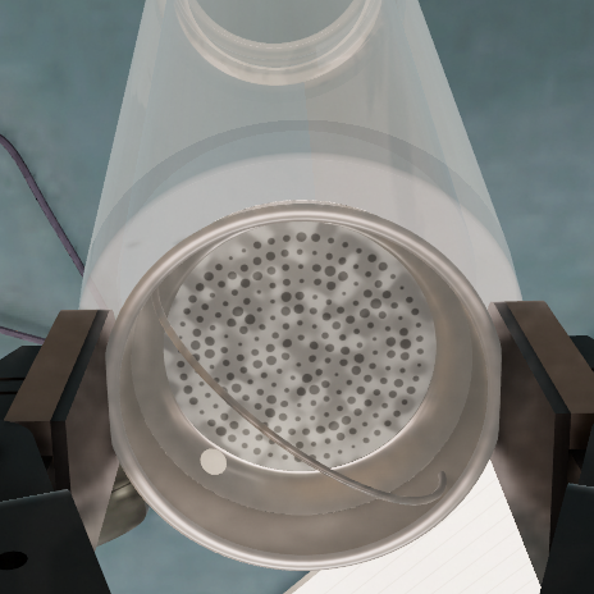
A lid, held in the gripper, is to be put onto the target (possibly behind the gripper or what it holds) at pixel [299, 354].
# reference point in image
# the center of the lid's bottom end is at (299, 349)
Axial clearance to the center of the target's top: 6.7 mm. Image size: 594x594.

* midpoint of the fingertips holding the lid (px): (301, 384)
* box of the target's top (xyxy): [77, 153, 526, 519]
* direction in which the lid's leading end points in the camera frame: [0.04, -0.30, 0.95]
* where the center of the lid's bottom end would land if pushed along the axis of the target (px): (297, 322)
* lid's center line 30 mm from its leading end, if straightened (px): (308, 502)

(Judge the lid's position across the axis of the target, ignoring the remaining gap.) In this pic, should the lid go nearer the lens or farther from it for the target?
Farther

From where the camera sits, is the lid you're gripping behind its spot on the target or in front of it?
In front

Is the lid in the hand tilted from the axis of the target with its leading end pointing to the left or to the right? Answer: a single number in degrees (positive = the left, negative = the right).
0.0

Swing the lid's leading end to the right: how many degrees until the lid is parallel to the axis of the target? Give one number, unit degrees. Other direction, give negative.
0.0

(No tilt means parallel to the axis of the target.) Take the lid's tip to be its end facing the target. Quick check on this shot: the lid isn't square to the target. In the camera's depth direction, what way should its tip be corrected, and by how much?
Toward the camera, 12.6°

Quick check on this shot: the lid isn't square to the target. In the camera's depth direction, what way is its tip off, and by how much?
Away from the camera, 12.6°
